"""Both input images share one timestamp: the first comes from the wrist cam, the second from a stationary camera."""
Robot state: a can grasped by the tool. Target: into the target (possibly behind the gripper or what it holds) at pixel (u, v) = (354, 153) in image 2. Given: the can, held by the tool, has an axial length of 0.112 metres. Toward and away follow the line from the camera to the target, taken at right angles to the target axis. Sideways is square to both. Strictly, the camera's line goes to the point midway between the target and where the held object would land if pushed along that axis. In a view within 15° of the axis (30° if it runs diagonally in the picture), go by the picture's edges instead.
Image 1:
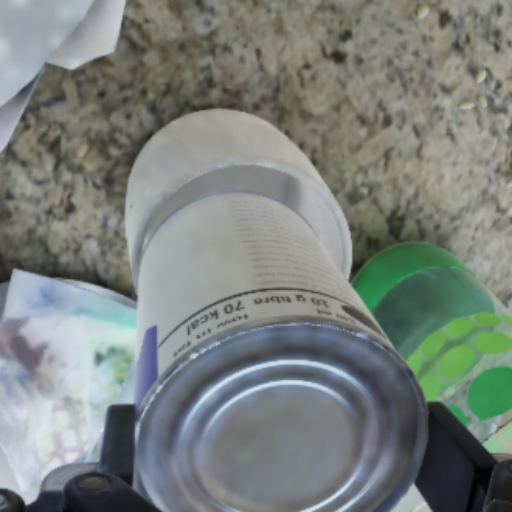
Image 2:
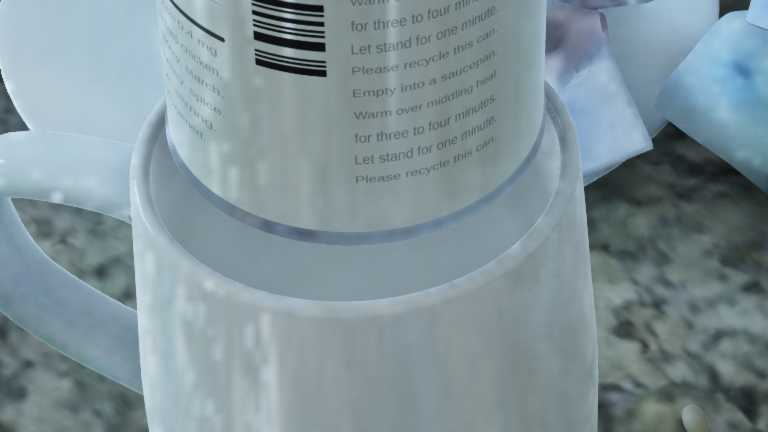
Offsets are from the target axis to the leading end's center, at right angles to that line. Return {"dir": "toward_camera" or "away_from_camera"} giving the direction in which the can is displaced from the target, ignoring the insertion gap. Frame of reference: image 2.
{"dir": "away_from_camera"}

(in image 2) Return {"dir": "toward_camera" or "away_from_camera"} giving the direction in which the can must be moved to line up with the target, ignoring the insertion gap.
{"dir": "toward_camera"}

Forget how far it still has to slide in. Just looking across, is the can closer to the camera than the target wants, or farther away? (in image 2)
farther away

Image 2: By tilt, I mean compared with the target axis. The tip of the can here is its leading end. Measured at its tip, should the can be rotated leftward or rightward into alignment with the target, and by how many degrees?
Rightward, 2°

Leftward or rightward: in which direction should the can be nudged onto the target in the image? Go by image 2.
Leftward

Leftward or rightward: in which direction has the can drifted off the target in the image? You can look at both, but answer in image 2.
Rightward
